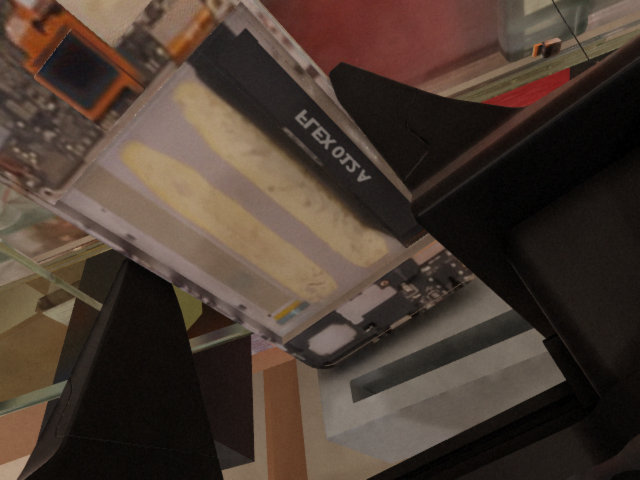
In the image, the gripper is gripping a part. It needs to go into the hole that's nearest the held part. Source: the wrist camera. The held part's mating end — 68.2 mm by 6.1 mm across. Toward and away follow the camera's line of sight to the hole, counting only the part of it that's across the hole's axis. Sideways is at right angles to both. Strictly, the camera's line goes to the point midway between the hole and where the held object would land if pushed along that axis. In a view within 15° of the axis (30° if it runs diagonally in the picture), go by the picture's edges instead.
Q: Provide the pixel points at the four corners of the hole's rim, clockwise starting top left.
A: (349, 381), (546, 294), (559, 317), (353, 403)
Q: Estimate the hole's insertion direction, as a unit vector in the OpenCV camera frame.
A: [0.59, 0.49, 0.65]
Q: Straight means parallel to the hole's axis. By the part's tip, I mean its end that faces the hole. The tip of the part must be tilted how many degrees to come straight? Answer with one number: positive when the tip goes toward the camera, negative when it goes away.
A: -9°
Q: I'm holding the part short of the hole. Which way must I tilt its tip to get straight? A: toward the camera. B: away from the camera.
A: B
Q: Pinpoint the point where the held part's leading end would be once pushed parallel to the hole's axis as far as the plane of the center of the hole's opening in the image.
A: (412, 328)
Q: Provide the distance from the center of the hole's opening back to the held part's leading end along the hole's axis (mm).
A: 8.3
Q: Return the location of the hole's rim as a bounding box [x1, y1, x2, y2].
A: [349, 294, 559, 403]
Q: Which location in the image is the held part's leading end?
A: (400, 319)
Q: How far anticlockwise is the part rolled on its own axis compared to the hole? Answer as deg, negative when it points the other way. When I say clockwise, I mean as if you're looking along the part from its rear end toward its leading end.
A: 5
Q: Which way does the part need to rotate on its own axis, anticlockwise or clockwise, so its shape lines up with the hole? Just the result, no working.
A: Clockwise
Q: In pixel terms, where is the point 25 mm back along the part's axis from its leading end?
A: (352, 281)
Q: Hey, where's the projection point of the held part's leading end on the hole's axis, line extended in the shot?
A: (431, 343)
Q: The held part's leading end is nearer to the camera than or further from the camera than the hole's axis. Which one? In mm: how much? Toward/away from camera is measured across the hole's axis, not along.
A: 14.5 mm further
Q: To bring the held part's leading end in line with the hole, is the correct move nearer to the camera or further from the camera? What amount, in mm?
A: 14.5 mm nearer
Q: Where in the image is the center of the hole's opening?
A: (443, 352)
